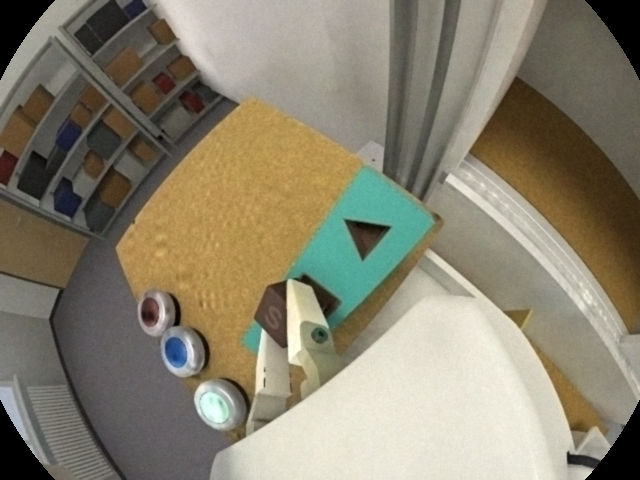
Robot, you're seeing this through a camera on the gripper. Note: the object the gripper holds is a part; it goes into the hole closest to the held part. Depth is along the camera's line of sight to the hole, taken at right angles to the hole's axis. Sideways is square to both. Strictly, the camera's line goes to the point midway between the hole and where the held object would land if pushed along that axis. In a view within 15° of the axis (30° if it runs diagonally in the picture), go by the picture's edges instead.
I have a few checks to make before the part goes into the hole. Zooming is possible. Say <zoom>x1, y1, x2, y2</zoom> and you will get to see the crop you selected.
<zoom>270, 260, 390, 380</zoom>
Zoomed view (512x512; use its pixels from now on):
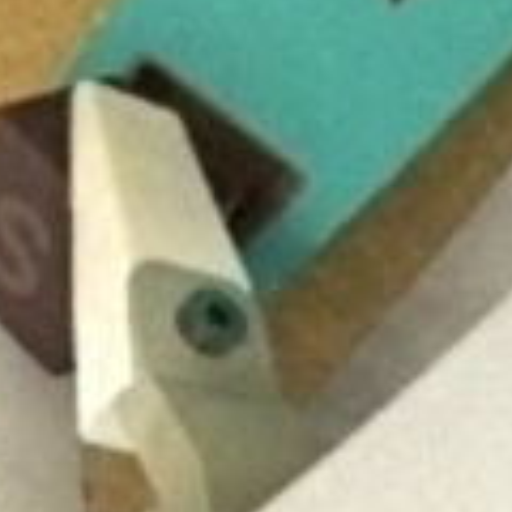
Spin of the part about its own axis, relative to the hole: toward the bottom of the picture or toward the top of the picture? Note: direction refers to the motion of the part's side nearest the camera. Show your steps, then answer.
Across its leading end, its midline runs from (81, 138) to (210, 254)
Matched to the hole, that would run from (88, 127) to (202, 264)
So it's rolled about 10° toward the top of the picture
So: Up
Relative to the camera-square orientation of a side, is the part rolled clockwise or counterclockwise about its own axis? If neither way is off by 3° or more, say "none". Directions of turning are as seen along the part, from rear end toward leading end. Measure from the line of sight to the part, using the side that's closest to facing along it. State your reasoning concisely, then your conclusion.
Across its leading end, its midline runs from (81, 138) to (210, 254)
Square to the camera, that would run from (106, 112) to (181, 277)
So it's rolled about 30° counterclockwise
So: Counterclockwise
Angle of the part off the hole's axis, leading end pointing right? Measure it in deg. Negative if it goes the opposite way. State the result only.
19
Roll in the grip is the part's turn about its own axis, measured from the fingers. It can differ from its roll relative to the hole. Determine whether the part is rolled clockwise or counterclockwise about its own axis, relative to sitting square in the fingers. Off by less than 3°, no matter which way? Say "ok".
Counterclockwise
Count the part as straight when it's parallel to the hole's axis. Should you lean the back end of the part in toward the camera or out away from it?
away
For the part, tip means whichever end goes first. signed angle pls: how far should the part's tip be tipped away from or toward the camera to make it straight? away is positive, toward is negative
-6°
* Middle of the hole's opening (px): (174, 178)
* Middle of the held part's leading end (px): (143, 195)
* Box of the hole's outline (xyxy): [57, 57, 303, 284]
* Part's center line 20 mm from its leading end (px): (68, 227)
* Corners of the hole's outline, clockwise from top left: (145, 57), (303, 179), (200, 284), (57, 174)
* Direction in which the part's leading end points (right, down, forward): [0.54, -0.05, 0.84]
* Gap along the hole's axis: 7.6 mm
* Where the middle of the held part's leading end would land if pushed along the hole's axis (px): (160, 171)
